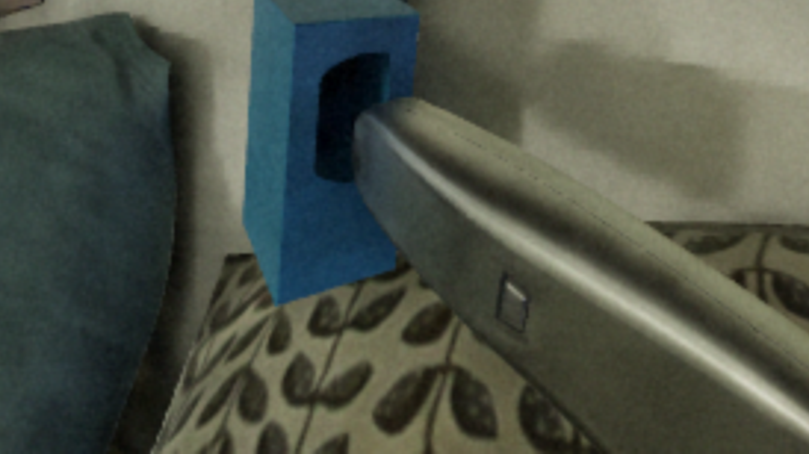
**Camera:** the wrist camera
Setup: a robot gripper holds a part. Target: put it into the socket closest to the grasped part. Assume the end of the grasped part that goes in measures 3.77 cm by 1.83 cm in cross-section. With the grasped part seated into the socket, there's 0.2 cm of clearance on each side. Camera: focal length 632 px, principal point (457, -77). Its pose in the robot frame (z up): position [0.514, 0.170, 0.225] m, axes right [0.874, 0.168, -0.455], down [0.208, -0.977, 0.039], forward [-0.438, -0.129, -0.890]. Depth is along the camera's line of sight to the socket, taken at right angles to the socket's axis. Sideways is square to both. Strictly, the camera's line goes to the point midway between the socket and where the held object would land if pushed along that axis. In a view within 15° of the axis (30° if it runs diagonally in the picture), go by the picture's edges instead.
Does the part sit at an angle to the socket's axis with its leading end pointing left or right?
Left
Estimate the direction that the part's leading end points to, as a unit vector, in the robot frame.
[-0.94, 0.05, -0.33]
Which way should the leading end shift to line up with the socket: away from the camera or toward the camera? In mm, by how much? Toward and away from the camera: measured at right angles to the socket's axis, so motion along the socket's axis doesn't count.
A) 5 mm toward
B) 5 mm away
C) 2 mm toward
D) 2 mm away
A
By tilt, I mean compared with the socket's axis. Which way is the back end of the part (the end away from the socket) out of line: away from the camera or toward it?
Away from the camera
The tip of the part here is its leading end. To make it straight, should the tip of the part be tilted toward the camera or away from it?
The tip should be tilted 9.9° away from the camera.
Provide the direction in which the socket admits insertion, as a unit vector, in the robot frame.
[-0.86, 0.00, -0.52]
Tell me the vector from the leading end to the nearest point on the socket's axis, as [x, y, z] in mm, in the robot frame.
[-1.9, 3.5, 3.1]
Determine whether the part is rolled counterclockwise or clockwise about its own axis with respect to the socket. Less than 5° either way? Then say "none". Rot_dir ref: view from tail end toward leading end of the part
none
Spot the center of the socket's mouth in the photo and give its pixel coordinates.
(353, 119)
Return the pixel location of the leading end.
(365, 133)
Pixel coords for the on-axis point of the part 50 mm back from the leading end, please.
(479, 232)
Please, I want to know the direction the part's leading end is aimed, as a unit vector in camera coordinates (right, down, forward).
[-0.66, -0.26, 0.70]
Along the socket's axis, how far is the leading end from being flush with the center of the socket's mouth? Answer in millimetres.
2 mm
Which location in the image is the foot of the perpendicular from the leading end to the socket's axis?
(356, 123)
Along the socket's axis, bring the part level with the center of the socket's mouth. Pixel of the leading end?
(362, 129)
